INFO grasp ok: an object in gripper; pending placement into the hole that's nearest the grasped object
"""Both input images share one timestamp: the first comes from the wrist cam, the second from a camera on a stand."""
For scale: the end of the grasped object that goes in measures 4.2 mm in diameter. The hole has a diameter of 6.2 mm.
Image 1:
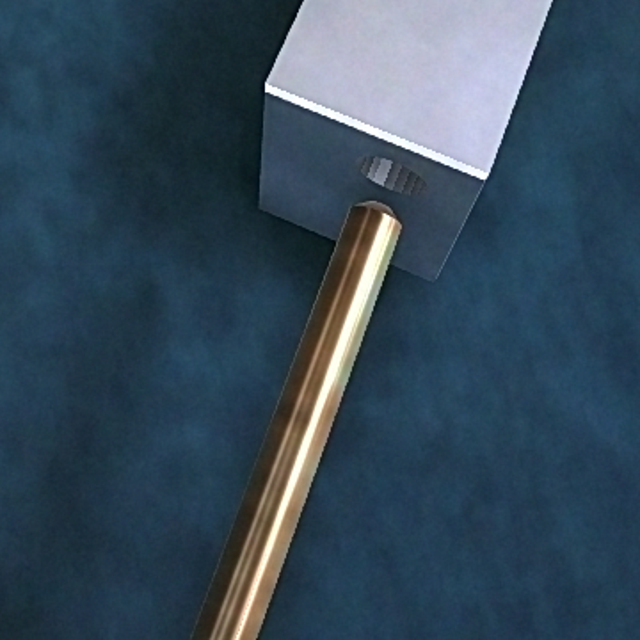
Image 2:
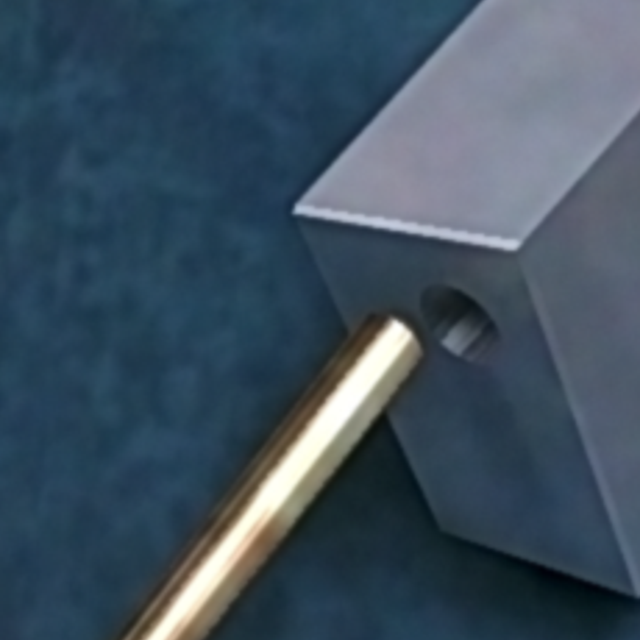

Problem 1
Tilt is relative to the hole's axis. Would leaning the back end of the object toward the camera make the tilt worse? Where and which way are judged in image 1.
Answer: No
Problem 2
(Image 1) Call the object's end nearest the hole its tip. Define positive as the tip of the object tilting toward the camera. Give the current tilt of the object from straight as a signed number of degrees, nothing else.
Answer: 4
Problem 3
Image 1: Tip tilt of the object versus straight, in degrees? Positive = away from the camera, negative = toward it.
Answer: -4°
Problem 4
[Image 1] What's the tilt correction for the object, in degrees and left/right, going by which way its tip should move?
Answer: 2° right
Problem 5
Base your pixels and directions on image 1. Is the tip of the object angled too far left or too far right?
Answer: Too far left
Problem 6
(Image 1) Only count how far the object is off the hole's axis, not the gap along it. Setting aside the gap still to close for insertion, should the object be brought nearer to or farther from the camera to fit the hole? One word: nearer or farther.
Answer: farther
